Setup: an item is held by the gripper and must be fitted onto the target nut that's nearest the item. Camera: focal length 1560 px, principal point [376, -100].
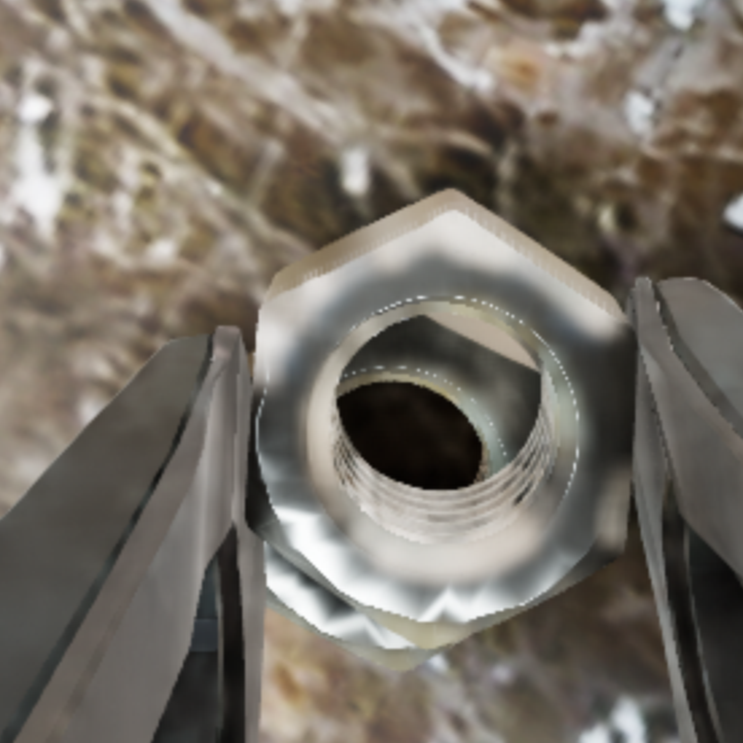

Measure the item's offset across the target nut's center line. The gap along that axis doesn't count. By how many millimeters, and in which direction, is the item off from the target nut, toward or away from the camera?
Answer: 8.3 mm toward the camera

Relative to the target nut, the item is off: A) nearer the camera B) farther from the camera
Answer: A

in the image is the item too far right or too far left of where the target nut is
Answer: too far right

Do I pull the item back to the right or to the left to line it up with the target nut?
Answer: left

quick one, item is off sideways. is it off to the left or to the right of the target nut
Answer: to the right
